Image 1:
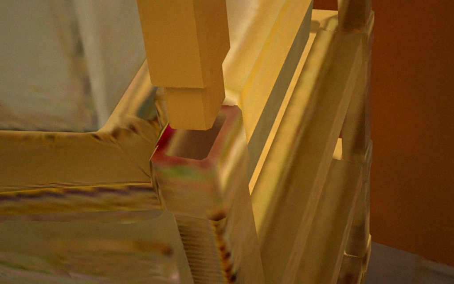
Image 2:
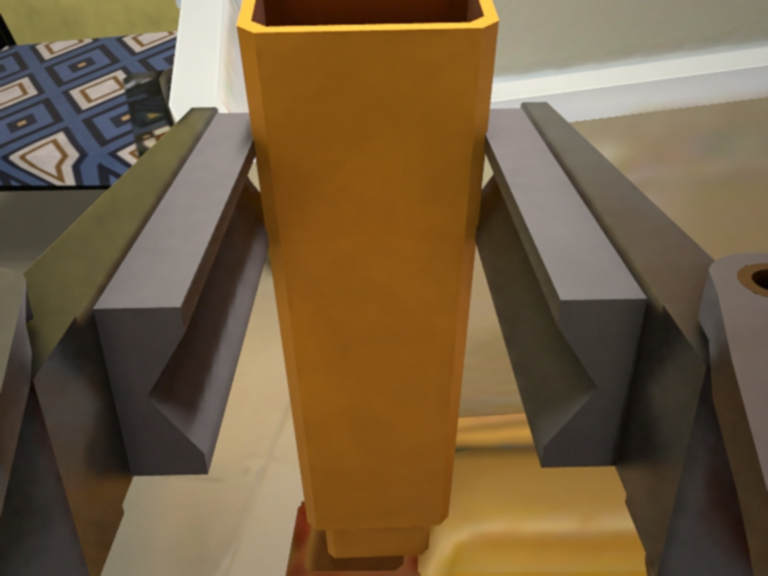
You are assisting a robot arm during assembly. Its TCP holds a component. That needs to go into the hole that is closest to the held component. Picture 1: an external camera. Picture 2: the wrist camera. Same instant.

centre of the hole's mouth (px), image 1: (196, 133)
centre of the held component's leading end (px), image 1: (198, 111)
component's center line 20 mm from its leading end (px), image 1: (192, 63)
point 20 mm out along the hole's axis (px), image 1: (187, 92)
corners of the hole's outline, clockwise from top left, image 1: (188, 107), (229, 112), (205, 161), (162, 155)
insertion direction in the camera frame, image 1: [0.14, 0.73, 0.67]
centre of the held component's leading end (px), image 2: (377, 527)
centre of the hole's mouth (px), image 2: (355, 541)
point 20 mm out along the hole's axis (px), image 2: (339, 501)
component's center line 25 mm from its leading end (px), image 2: (376, 474)
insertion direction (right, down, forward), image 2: [0.17, 0.72, 0.67]
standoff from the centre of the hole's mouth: 5.0 mm
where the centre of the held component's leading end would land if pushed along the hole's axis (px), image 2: (381, 537)
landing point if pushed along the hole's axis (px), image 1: (200, 120)

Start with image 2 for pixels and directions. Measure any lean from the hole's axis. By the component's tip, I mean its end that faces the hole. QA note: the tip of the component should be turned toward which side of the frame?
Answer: Right

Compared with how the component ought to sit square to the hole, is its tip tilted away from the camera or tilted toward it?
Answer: Away from the camera

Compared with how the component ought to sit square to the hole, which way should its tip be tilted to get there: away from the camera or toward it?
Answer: Toward it

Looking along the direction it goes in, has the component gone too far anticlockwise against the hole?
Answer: Yes

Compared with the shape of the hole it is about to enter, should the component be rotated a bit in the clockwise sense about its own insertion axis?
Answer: Yes

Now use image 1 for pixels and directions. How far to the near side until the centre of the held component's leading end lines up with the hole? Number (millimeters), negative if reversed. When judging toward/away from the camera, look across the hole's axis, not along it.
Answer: 6.5
